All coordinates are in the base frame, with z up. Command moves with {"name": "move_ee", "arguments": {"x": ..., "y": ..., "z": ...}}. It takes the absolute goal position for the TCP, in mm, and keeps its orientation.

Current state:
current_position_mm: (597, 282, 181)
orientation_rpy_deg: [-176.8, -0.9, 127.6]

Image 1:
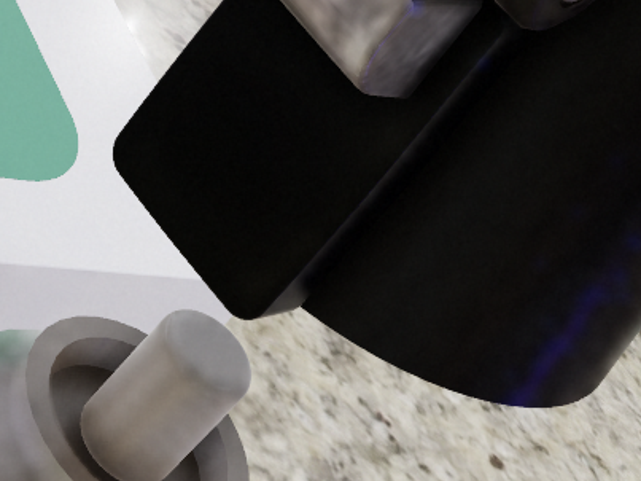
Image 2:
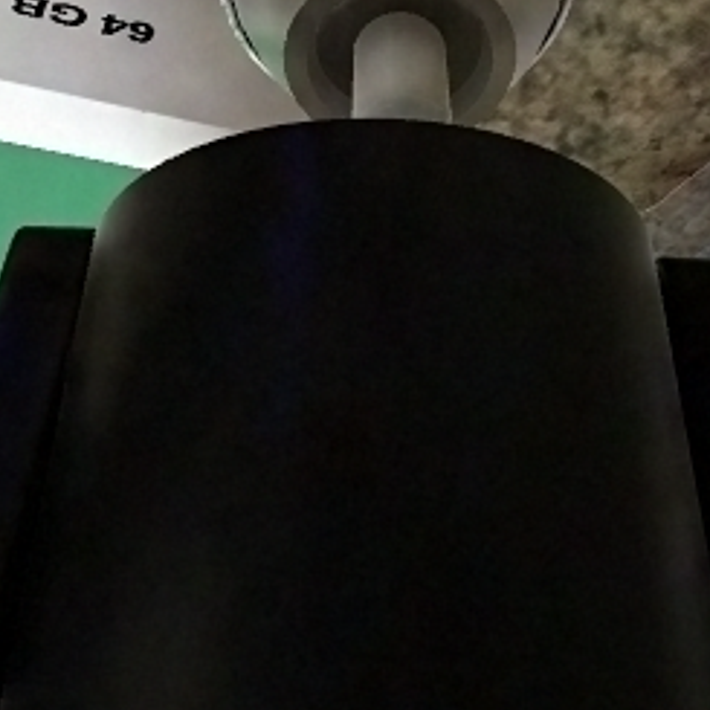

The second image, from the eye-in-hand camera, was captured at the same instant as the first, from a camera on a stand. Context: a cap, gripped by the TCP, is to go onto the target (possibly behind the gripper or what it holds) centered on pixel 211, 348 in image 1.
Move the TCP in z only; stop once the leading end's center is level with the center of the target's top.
{"name": "move_ee", "arguments": {"x": 597, "y": 282, "z": 157}}
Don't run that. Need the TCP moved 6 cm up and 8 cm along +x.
{"name": "move_ee", "arguments": {"x": 677, "y": 282, "z": 241}}
